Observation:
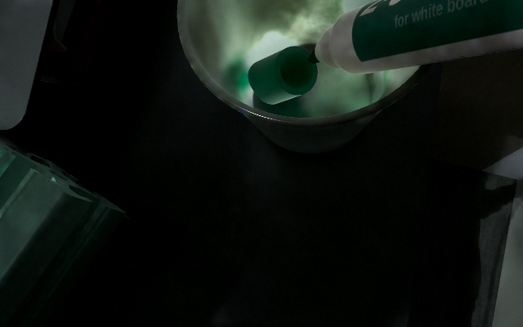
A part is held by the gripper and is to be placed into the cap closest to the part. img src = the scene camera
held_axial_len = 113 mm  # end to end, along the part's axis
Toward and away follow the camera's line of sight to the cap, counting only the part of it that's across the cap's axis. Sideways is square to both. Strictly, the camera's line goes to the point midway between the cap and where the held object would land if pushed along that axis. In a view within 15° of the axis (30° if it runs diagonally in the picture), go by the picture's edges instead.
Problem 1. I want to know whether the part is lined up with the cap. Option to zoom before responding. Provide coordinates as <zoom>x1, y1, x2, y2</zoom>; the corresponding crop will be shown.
<zoom>270, 0, 390, 120</zoom>
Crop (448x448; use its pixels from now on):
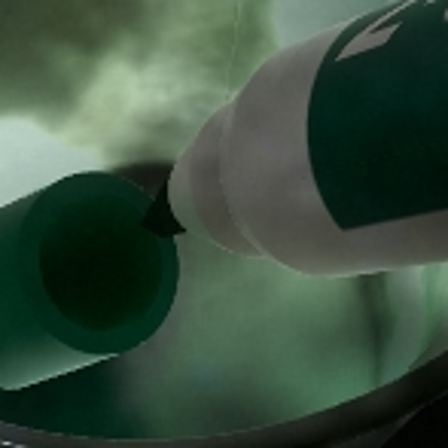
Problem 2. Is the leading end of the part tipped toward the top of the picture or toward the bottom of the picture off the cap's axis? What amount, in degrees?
Up, 4°
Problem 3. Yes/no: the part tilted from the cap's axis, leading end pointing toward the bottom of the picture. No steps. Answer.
No
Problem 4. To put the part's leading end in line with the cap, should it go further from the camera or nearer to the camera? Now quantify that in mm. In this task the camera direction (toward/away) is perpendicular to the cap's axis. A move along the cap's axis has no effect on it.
Nearer, 2 mm
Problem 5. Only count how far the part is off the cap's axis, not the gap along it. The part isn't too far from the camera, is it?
Yes, it is.
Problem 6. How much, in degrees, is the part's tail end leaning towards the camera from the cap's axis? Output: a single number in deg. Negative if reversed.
-1
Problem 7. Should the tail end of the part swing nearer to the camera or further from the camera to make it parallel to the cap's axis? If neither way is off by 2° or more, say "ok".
ok
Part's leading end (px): (158, 211)
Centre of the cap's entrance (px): (101, 263)
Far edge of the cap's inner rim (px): (158, 241)
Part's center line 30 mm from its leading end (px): (398, 147)
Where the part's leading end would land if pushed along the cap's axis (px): (109, 230)
